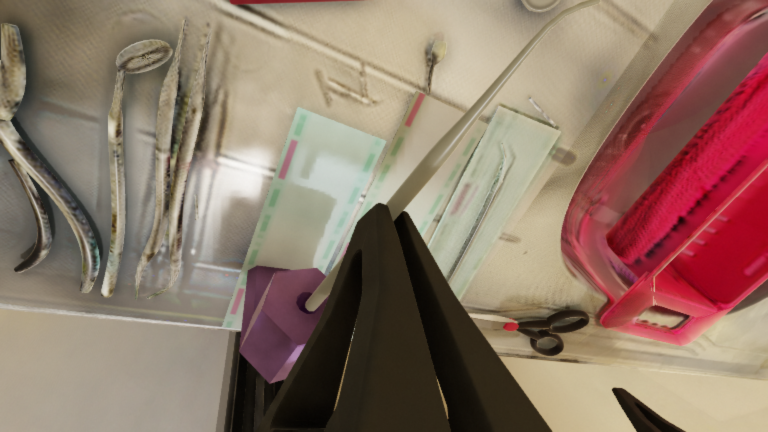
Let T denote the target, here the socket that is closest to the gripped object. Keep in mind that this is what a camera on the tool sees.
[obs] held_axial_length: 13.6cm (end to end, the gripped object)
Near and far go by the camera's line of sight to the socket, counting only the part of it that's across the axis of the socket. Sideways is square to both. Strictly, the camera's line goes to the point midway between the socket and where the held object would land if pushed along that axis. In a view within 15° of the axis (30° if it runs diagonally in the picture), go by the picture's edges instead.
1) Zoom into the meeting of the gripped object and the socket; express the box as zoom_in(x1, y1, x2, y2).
zoom_in(250, 260, 360, 370)
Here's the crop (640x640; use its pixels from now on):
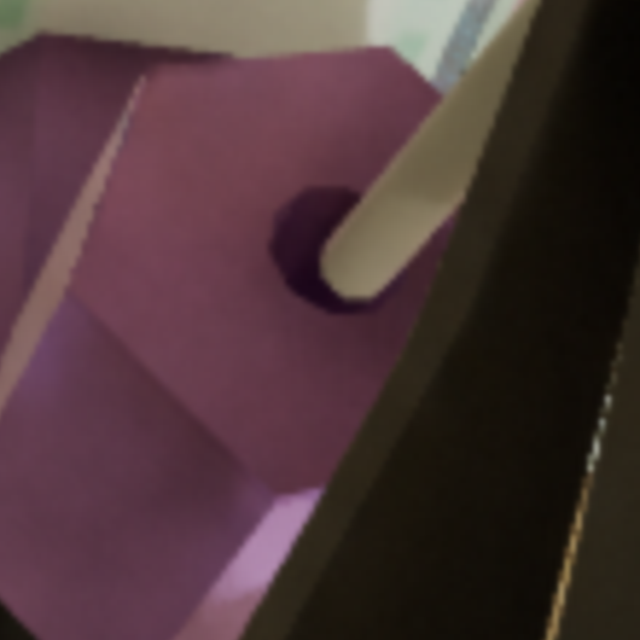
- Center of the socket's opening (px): [339, 249]
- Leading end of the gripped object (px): [351, 270]
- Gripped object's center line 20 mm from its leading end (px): [466, 135]
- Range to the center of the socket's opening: 16.5 cm
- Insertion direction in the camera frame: [-0.47, 0.66, 0.59]
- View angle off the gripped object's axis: 34°
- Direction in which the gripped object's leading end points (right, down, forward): [-0.51, 0.61, 0.61]
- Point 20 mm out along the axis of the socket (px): [437, 104]
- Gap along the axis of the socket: 5 mm
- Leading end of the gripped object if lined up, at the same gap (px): [361, 216]
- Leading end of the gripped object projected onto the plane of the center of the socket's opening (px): [328, 302]
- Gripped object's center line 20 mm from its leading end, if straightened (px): [455, 120]
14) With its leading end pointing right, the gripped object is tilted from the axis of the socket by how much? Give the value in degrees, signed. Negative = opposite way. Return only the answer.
-3
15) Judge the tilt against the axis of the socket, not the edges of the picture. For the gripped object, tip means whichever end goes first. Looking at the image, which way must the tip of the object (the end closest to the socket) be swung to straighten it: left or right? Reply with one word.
right
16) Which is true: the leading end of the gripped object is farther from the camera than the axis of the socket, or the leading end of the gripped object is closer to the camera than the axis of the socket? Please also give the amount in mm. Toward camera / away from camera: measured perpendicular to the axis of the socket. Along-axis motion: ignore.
Closer, 4 mm
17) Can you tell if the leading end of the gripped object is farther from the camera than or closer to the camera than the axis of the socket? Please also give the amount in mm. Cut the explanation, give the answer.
Closer, 4 mm
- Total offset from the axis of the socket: 5 mm
